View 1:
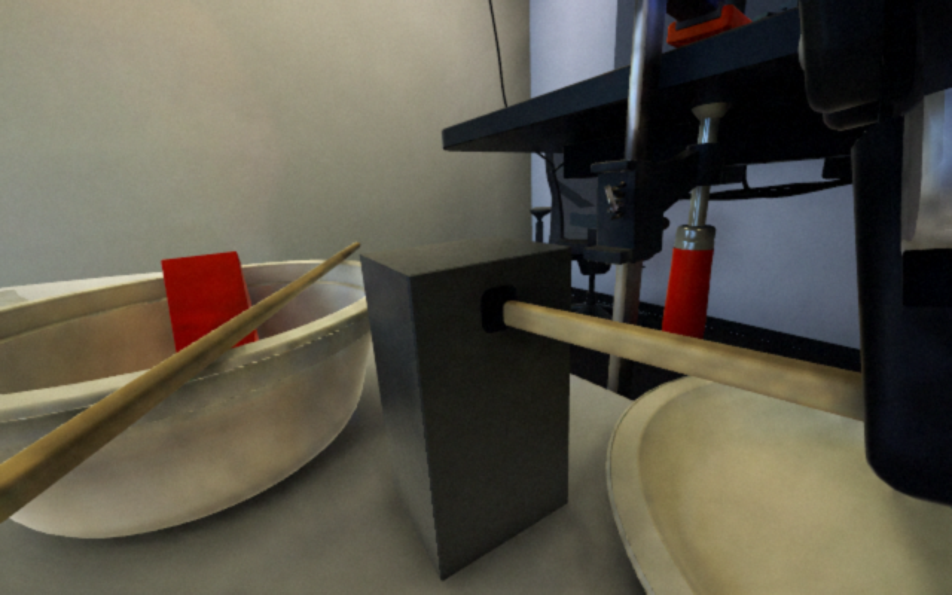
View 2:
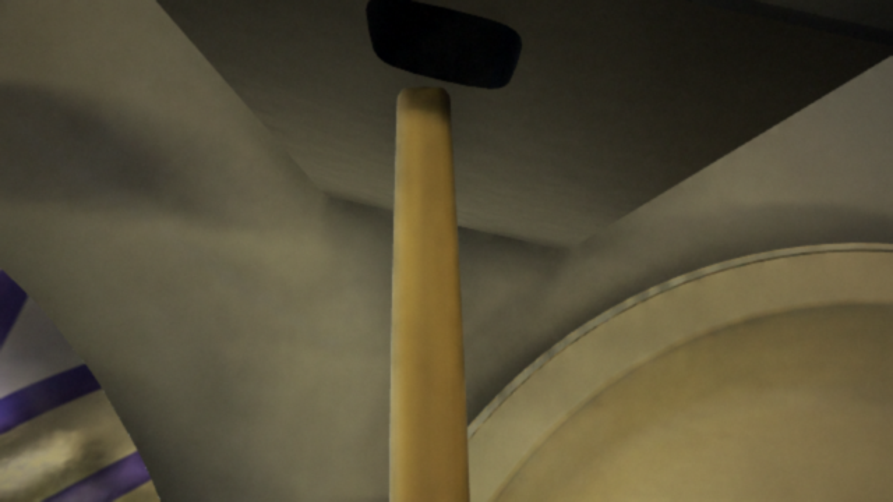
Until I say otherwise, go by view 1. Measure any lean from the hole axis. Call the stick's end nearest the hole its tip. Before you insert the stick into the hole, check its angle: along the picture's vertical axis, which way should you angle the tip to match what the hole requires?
Up
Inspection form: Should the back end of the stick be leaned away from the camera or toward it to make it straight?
The back end should be leaned 12.1° toward the camera.
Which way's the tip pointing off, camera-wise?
Toward the camera.
